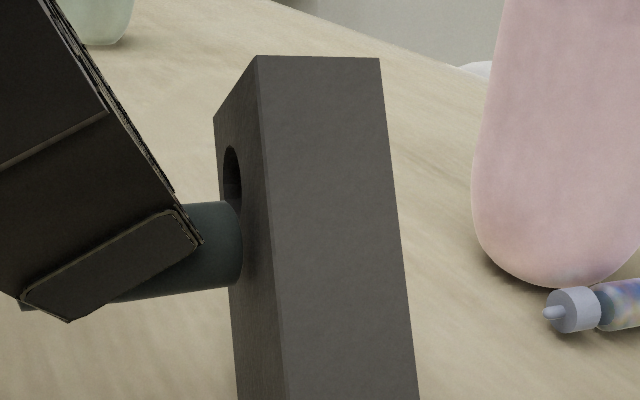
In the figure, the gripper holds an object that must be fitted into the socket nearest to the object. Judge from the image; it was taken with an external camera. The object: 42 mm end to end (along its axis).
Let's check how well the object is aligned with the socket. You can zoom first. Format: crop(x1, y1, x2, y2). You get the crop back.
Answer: crop(130, 80, 450, 400)
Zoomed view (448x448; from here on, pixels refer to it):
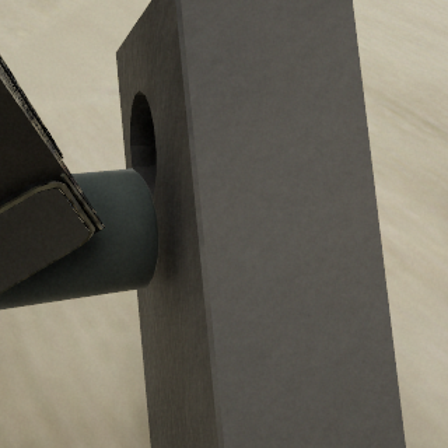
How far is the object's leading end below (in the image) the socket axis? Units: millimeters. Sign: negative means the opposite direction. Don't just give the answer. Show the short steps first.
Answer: Leading end at [141, 228], socket at [142, 148]
Gap along the axis ≈ 3.6 mm
Pushed straight in, it lands at [164, 226]
Its miss has a component of 78.9 px down in the image
Scale that way ≈ 6.21 px/mm
Offset = 78.9 / 6.21 = 12.7 mm
So: 12.7
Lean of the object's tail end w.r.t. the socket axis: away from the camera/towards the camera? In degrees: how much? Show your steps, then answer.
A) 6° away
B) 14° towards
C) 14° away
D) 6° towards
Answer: Leading end at [141, 228]
10 mm back along its center line: [76, 235]
If it were straight, that would be at [75, 234]
The difference has a component of 1.1 px towards the camera
At about 0.98 px/mm, that's 1.1 / 0.98 = 1.1 mm
Its tail end leans asin(1.1 / 10) = 6° that way, so its leading end points away from the camera
So: D
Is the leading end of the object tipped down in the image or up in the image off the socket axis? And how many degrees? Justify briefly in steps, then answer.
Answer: Leading end at [141, 228]
10 mm back along its center line: [76, 235]
If it were straight, that would be at [75, 234]
The difference has a component of 1.1 px down in the image
At about 6.77 px/mm, that's 1.1 / 6.77 = 0.2 mm
Its tail end leans asin(0.2 / 10) = 1° that way, so its leading end points up in the image
So: up, 1°
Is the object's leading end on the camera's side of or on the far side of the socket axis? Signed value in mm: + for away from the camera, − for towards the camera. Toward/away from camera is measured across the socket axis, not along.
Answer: -12.0
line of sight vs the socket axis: 78°
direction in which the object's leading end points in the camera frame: [0.89, -0.08, 0.46]
